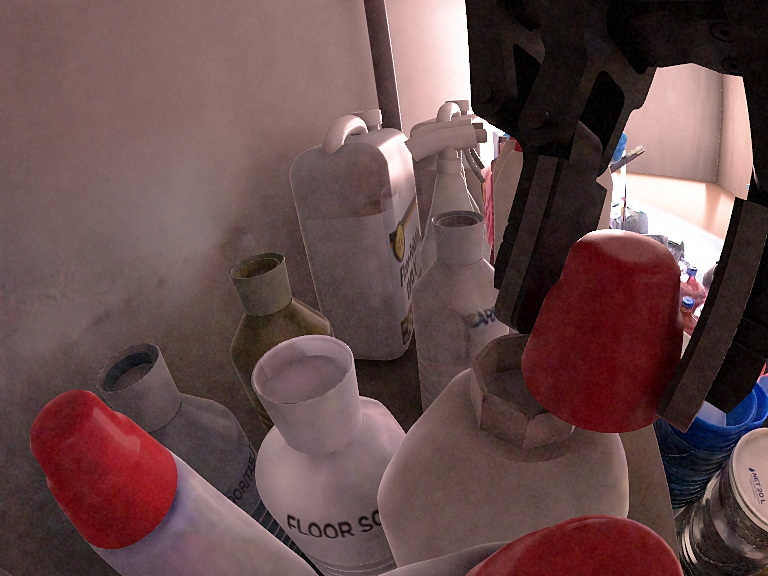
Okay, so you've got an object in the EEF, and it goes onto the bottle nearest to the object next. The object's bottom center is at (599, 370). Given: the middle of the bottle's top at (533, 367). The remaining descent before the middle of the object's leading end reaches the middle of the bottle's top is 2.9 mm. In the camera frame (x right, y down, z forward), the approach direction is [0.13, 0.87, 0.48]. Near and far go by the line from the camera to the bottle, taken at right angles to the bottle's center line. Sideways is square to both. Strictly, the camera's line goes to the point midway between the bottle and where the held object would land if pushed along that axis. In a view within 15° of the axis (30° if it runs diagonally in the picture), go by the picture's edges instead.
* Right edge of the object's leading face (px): (673, 384)
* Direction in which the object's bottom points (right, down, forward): [0.13, 0.86, 0.49]
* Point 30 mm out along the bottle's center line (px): (547, 241)
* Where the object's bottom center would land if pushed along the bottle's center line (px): (596, 380)
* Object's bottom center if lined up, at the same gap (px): (535, 357)
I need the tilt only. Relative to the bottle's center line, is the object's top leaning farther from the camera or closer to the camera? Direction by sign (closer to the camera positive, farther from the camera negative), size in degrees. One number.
1
